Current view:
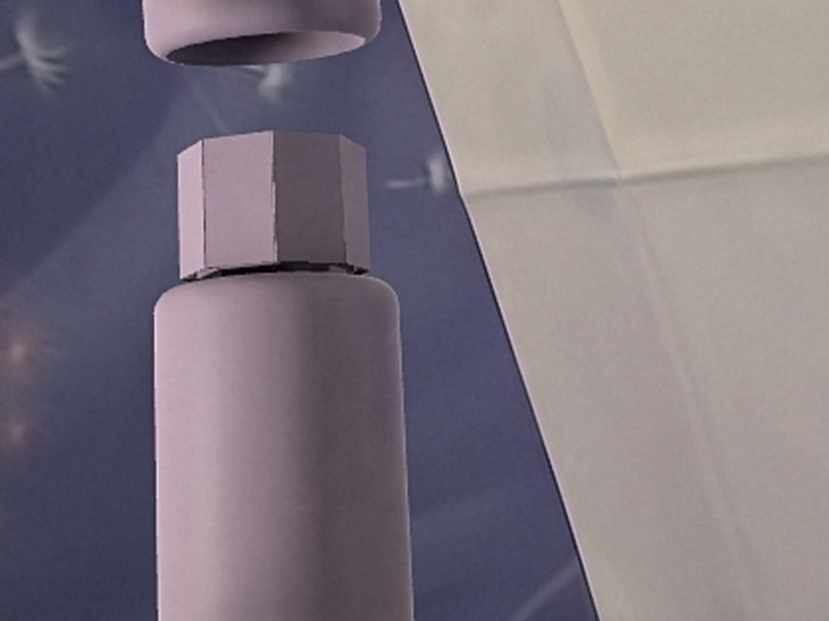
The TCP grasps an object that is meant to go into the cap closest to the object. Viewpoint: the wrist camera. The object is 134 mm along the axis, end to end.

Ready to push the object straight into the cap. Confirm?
No. Swing the object's back end 3 deg right and 7 deg away from the camera, pivoting on its leading end. Then guide it straight in.
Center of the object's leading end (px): (271, 151)
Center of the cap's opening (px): (266, 48)
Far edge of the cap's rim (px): (267, 63)
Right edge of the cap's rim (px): (366, 40)
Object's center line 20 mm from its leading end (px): (278, 374)
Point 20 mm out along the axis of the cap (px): (284, 267)
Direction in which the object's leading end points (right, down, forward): [-0.05, -0.96, 0.26]
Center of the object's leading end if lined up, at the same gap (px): (274, 151)
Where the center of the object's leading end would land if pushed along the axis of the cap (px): (263, 48)
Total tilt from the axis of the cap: 7 deg
